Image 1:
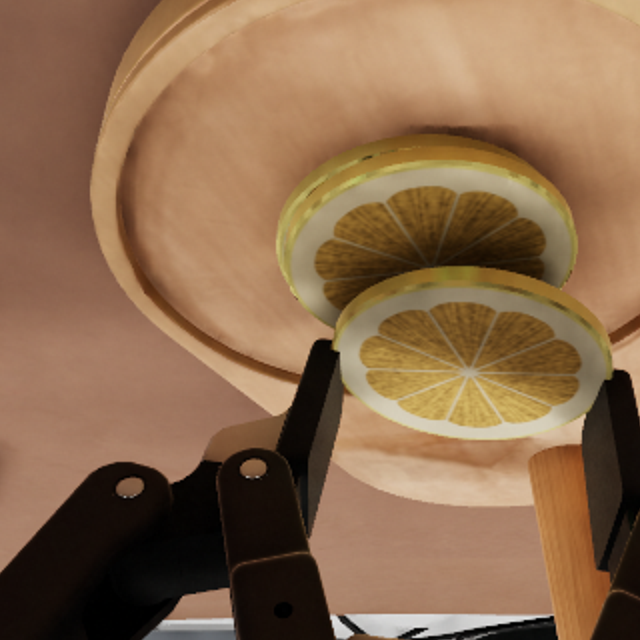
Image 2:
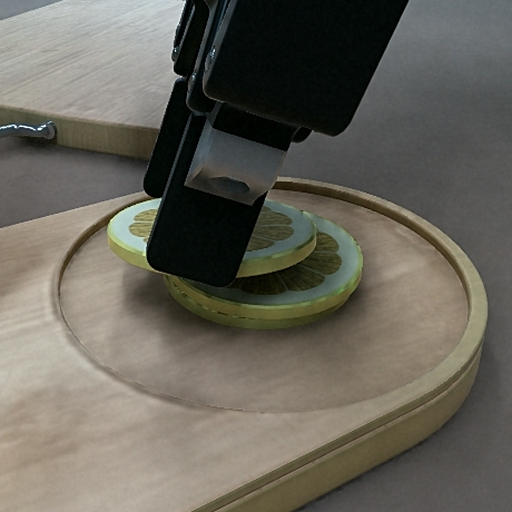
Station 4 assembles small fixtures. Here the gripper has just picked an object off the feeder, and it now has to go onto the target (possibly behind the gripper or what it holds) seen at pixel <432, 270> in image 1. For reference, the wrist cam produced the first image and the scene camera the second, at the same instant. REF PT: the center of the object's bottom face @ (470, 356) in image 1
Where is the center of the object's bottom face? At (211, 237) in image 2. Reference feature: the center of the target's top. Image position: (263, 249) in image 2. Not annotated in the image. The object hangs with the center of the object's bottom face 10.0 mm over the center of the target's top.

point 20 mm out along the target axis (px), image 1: (439, 355)
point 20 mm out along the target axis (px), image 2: (265, 189)
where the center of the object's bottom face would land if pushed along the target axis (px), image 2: (211, 267)
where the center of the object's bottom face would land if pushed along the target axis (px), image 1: (466, 317)
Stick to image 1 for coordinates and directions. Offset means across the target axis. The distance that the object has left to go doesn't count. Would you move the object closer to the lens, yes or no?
Yes
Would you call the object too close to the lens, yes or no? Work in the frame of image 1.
No
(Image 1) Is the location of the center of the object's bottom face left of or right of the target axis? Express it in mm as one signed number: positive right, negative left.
6.1
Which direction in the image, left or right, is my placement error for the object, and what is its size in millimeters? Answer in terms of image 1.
Right, 6.1 mm
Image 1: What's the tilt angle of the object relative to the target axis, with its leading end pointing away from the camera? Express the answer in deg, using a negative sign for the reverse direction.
3.1
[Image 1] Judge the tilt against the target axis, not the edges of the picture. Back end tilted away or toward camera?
toward
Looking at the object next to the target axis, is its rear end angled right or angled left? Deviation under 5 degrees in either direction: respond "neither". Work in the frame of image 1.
left
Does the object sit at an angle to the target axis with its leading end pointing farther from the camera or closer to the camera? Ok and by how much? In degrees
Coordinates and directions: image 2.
closer, 10.0 degrees
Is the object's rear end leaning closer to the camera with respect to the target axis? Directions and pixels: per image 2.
no
